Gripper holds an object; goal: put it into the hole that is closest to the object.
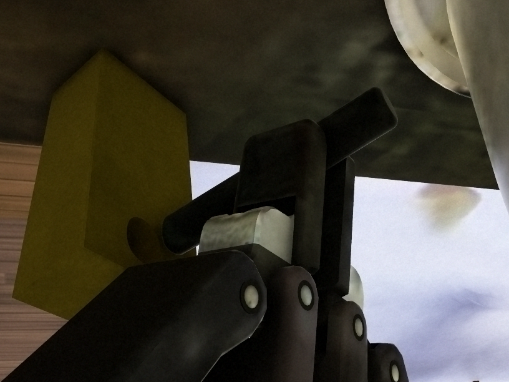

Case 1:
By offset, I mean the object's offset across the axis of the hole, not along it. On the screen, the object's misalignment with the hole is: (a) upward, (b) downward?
(b) downward
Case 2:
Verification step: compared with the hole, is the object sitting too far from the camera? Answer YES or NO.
YES
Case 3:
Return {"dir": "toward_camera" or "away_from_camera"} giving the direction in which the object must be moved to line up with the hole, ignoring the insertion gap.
{"dir": "toward_camera"}
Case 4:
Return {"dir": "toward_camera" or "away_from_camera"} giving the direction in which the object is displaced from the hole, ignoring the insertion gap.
{"dir": "away_from_camera"}
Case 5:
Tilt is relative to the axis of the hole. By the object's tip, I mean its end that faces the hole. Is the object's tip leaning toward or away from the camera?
It's leaning away from the camera.
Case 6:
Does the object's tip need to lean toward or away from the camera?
It needs to lean toward the camera.
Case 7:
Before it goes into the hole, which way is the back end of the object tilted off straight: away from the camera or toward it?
The back end is tilted 2° toward the camera.
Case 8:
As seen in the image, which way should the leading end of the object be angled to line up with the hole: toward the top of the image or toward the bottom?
bottom
